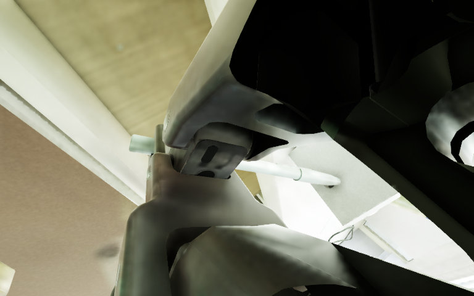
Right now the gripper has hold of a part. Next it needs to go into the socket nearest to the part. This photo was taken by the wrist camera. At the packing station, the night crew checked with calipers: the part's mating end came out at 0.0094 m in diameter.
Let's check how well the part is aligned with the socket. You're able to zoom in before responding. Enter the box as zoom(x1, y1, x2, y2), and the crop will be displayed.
zoom(310, 150, 410, 250)
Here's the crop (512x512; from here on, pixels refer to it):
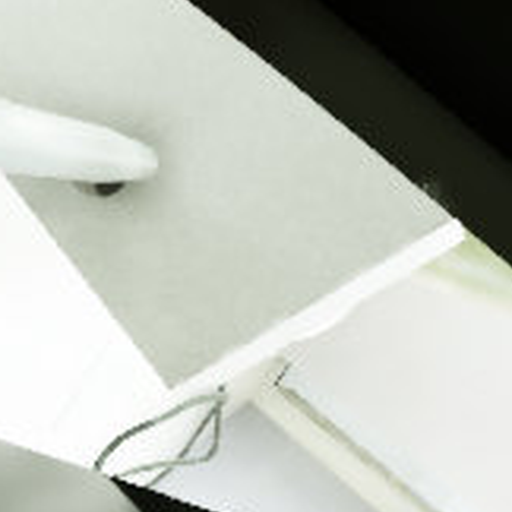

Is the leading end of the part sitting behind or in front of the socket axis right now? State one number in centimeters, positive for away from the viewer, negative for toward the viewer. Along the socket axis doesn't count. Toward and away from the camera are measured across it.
-0.63

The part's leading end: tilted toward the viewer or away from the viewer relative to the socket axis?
Toward

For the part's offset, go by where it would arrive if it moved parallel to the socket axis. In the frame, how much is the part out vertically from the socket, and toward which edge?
4.0 mm, toward the top edge

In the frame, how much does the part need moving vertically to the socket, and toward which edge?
4.0 mm, toward the bottom edge
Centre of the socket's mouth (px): [96, 167]
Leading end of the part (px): [140, 162]
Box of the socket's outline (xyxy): [65, 138, 129, 197]
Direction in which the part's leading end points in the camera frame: [0.86, 0.20, 0.47]
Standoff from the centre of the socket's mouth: 0.19 cm
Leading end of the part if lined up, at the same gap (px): [93, 166]
